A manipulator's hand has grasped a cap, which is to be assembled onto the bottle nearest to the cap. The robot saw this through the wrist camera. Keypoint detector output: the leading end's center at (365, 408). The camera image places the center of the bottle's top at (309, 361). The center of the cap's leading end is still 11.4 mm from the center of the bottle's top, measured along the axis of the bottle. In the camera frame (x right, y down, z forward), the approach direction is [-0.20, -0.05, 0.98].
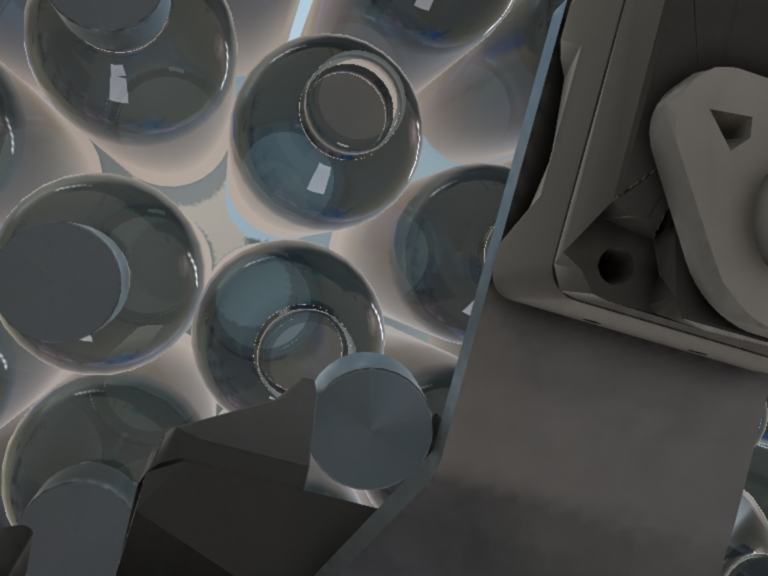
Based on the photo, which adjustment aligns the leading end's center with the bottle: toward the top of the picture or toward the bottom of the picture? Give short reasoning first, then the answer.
Leading end at (365, 408), bottle at (309, 361)
Gap along the axis ≈ 11.4 mm
Pushed straight on, it lands at (357, 399)
Its miss has a component of 39.8 px toward the bottom of the picture
Scale that way ≈ 3.92 px/mm
Offset = 39.8 / 3.92 = 10.2 mm
Answer: up
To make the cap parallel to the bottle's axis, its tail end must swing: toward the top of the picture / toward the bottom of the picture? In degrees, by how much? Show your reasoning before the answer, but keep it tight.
Leading end at (365, 408)
10 mm back along its center line: (368, 421)
If it were straight, that would be at (373, 417)
The difference has a component of 3.5 px toward the bottom of the picture
At about 4.34 px/mm, that's 3.5 / 4.34 = 0.8 mm
Its tail end leans asin(0.8 / 10) = 5° that way, so its leading end points toward the top of the picture
Answer: 5 deg up
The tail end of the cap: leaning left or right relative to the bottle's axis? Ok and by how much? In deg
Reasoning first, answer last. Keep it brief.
Leading end at (365, 408)
10 mm back along its center line: (368, 421)
If it were straight, that would be at (373, 417)
The difference has a component of 4.6 px left
At about 4.31 px/mm, that's 4.6 / 4.31 = 1.1 mm
Its tail end leans asin(1.1 / 10) = 6° that way, so its leading end points right
Answer: 6 deg left
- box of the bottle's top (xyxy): [260, 313, 357, 409]
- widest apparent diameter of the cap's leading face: 116 px
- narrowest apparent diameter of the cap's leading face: 111 px
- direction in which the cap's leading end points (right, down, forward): [-0.10, -0.13, 0.99]
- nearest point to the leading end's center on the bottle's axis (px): (314, 368)
